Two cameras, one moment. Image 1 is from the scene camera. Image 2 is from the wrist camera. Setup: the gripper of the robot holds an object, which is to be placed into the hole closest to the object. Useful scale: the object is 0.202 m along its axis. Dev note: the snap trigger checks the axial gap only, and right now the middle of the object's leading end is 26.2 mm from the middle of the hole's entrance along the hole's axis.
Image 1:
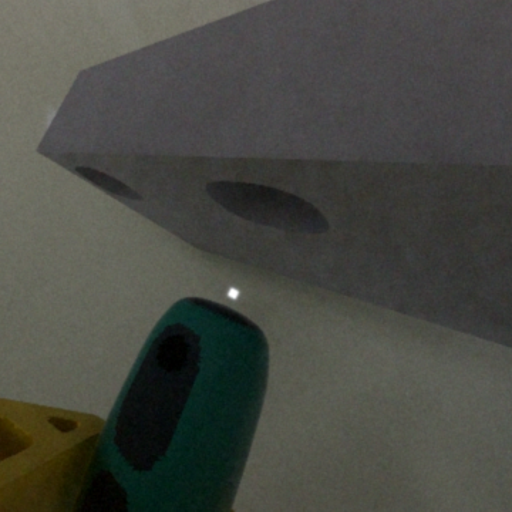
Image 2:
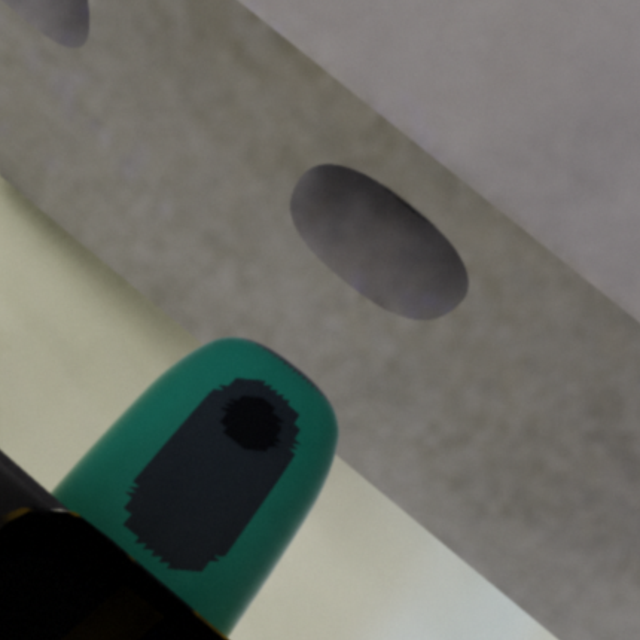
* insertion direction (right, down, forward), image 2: [0.63, -0.74, 0.24]
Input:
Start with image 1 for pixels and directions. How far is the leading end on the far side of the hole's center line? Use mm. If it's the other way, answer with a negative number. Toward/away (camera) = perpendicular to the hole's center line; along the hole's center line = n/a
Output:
-3
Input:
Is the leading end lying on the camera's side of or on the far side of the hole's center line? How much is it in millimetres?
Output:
camera's side, 3 mm
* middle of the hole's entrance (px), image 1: (263, 208)
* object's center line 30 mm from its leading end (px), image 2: (157, 538)
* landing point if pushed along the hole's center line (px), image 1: (266, 205)
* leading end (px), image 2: (287, 372)
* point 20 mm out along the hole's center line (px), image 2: (297, 339)
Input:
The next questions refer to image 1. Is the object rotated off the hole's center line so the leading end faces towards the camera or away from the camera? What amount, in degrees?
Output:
away, 2°
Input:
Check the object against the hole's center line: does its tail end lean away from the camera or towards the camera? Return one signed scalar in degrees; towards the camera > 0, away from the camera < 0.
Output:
2
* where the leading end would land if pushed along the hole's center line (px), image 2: (388, 248)
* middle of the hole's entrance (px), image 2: (373, 247)
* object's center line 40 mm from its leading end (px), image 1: (154, 489)
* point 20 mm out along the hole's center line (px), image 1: (234, 281)
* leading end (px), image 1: (226, 305)
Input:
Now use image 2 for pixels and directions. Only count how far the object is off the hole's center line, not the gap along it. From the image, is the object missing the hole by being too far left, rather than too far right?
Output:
No
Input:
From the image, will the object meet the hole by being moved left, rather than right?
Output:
Yes
